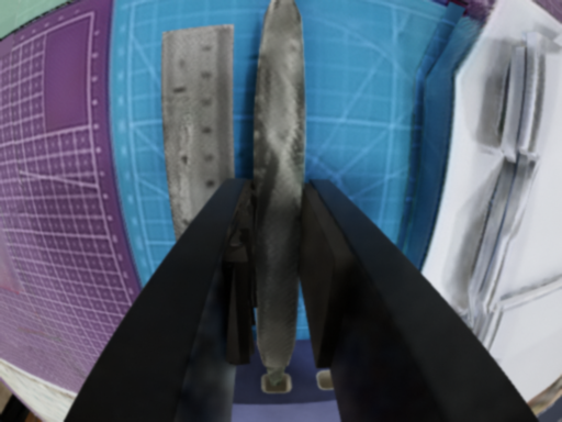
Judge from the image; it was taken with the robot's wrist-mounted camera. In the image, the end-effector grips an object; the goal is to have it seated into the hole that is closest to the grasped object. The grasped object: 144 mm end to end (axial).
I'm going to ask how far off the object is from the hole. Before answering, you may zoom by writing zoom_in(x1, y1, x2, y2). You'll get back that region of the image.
zoom_in(220, 312, 330, 422)
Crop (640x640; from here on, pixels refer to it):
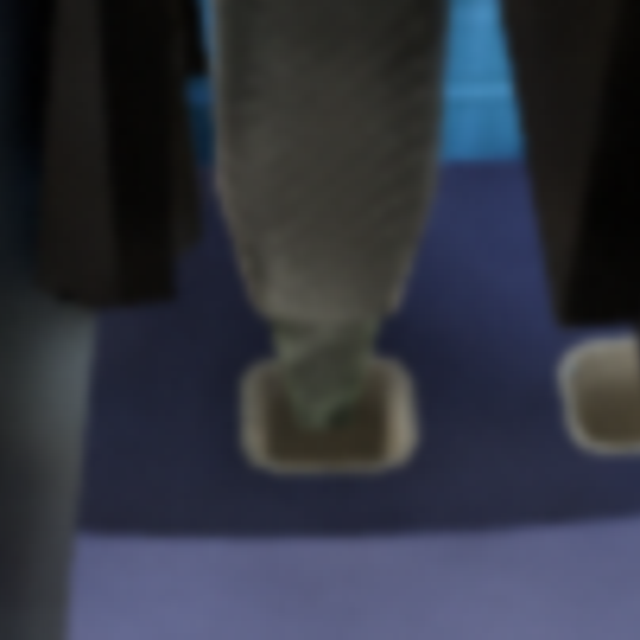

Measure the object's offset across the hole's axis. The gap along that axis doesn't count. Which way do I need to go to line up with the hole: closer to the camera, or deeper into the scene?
Deeper into the scene.

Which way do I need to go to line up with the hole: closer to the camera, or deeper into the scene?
Deeper into the scene.

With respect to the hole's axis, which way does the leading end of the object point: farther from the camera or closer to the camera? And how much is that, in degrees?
7° closer

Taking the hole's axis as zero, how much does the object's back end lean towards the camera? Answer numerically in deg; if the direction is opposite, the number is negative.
-7
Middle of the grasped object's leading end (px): [323, 427]
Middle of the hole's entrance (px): [327, 412]
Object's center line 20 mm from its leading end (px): [325, 254]
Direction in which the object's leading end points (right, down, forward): [-0.02, 0.97, 0.25]
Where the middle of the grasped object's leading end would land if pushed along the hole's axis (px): [323, 459]
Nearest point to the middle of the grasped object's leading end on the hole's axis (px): [327, 379]
